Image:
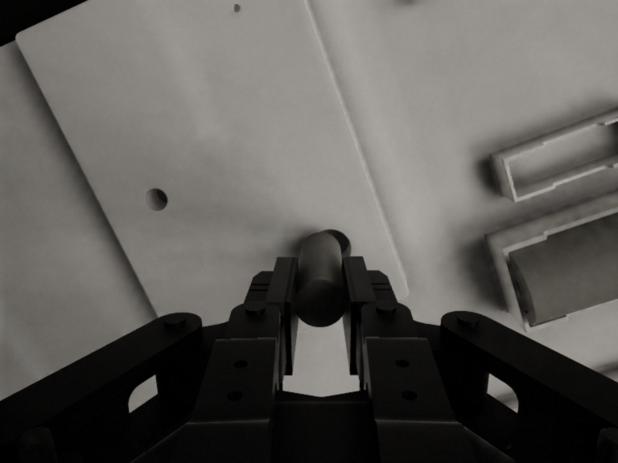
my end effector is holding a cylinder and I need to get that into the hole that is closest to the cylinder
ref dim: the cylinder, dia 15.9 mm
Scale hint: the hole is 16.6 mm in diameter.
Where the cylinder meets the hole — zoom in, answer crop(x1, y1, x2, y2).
crop(250, 200, 380, 330)
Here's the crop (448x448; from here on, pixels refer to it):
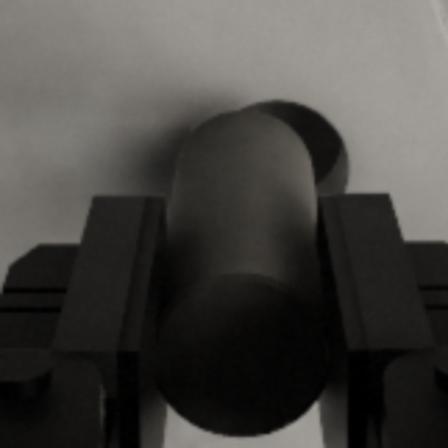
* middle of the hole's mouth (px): (276, 169)
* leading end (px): (243, 173)
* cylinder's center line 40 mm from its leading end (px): (241, 315)
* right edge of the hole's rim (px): (348, 170)
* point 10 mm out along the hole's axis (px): (276, 197)
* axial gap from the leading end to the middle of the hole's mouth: 2.4 mm
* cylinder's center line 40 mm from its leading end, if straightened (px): (237, 310)
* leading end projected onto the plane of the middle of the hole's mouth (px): (244, 167)
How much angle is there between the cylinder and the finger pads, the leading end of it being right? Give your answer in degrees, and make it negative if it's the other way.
1
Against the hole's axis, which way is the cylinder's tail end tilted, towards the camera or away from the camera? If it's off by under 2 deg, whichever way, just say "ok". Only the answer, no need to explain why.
ok
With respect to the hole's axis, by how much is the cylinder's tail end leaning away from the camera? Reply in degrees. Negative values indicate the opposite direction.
1
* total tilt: 1 deg
